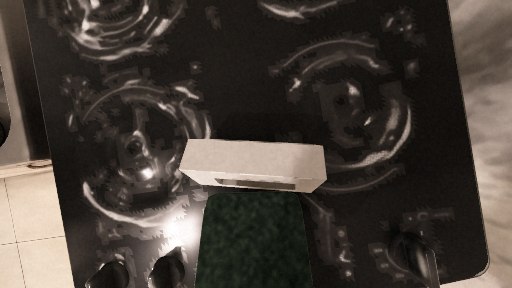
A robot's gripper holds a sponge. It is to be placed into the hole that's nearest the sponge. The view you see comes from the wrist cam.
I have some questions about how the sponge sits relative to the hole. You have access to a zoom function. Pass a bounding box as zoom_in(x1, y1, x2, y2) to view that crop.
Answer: zoom_in(180, 98, 370, 288)
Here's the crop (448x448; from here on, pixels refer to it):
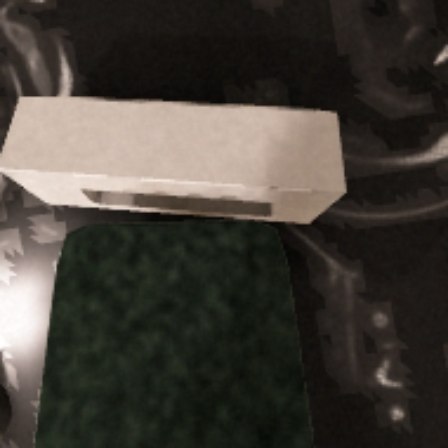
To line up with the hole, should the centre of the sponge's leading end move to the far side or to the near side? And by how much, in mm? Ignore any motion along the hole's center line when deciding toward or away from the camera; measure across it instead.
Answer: Unclear from this view: somewhere between 1.0 mm to the far side and 18.0 mm to the far side. A closer look or another angle would help.
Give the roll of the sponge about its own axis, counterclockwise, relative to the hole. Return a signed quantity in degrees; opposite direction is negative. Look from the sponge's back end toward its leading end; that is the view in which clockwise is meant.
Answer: -2
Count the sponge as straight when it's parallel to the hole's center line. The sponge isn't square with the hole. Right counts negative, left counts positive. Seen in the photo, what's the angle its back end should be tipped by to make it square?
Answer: 6°
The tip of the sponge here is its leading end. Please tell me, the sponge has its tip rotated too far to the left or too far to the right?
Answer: Too far to the left.
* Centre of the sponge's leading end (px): (172, 225)
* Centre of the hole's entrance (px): (179, 203)
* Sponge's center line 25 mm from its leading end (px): (172, 302)
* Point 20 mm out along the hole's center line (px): (175, 256)
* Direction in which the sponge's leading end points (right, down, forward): [-0.02, -0.88, 0.48]
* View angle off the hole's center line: 76°
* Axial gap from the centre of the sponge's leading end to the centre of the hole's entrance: 11.0 mm
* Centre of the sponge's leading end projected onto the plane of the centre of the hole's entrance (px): (174, 195)
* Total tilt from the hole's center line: 6°
